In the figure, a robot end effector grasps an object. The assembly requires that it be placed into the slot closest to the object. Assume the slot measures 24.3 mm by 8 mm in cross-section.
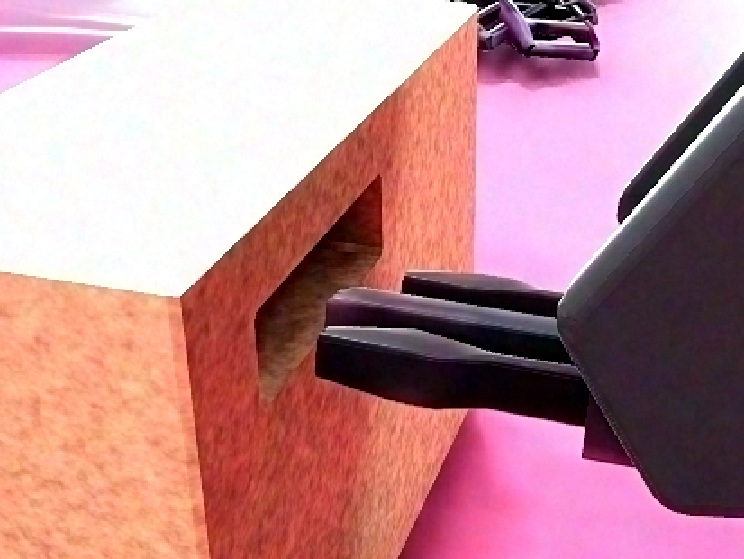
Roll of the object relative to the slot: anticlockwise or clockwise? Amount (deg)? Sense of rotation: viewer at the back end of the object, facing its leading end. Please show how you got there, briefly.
Across its leading end, its midline runs from (331, 334) to (335, 289)
Matched to the slot, that would run from (334, 332) to (332, 291)
So it's rolled about 15° clockwise
Final answer: clockwise, 15°
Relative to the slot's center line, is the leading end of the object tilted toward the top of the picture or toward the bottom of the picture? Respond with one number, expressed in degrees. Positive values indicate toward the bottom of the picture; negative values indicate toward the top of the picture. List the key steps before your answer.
Leading end at (333, 312)
10 mm back along its center line: (468, 334)
If it were straight, that would be at (469, 332)
The difference has a component of 2.6 px toward the bottom of the picture
At about 14.36 px/mm, that's 2.6 / 14.36 = 0.2 mm
Its back end leans asin(0.2 / 10) = 1° that way, so its leading end points toward the top of the picture
Final answer: -1
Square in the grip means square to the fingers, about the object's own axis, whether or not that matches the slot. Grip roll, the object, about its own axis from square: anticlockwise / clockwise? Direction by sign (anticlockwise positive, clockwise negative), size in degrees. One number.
-6
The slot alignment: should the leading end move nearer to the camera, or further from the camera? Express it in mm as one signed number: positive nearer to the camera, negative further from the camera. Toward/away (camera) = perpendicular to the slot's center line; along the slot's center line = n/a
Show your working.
Leading end at (333, 312), slot at (327, 279)
Gap along the axis ≈ 2.9 mm
Pushed straight in, it lands at (294, 306)
Its miss has a component of 28.3 px nearer to the camera
Scale that way ≈ 4.95 px/mm
Offset = 28.3 / 4.95 = 5.7 mm
Final answer: -5.7
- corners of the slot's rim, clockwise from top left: (381, 171), (383, 254), (261, 414), (253, 314)
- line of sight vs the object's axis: 70°
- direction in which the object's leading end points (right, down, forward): [-0.98, -0.15, 0.12]
